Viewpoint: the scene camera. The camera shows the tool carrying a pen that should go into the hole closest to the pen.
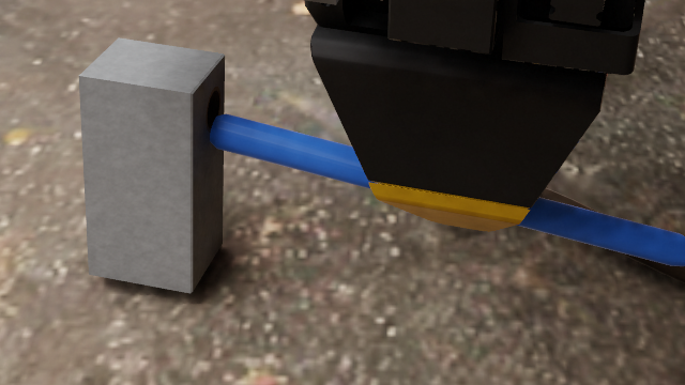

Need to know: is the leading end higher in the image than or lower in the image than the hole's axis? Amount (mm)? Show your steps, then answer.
Leading end at (214,129), hole at (213,109)
Gap along the axis ≈ 1.3 mm
Pushed straight in, it lands at (209,128)
Its miss has a component of 19.2 px toward the bottom of the picture
Scale that way ≈ 3.94 px/mm
Offset = 19.2 / 3.94 = 4.9 mm
Final answer: 4.9 mm lower
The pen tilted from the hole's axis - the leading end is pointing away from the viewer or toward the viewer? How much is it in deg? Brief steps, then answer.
If it were straight, the pen would be seen about 74° from end-on
It's seen about 77° from end-on
Its rear end leans 77 - 74 = 3° away from the viewer, so its leading end points toward the viewer
Final answer: 3 degrees toward
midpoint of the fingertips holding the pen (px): (460,209)
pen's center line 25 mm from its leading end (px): (308,153)
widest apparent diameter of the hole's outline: 39 px
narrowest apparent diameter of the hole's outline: 11 px
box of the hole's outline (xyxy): [207, 90, 219, 128]
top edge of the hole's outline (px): (216,90)
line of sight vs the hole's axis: 74 degrees
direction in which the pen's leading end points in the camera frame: [-0.96, -0.25, 0.11]
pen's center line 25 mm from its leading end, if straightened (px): (309,144)
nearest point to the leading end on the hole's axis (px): (218,110)
